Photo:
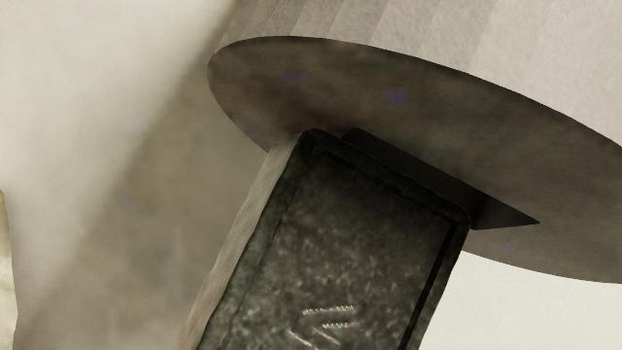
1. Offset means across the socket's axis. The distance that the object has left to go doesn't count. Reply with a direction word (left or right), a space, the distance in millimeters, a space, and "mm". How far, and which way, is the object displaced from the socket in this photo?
left 14 mm
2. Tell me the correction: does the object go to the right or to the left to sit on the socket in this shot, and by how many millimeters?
To the right, 14 millimeters
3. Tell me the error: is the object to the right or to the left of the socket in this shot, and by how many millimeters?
To the left, 14 millimeters
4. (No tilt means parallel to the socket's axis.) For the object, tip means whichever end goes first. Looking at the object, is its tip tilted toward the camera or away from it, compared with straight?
toward
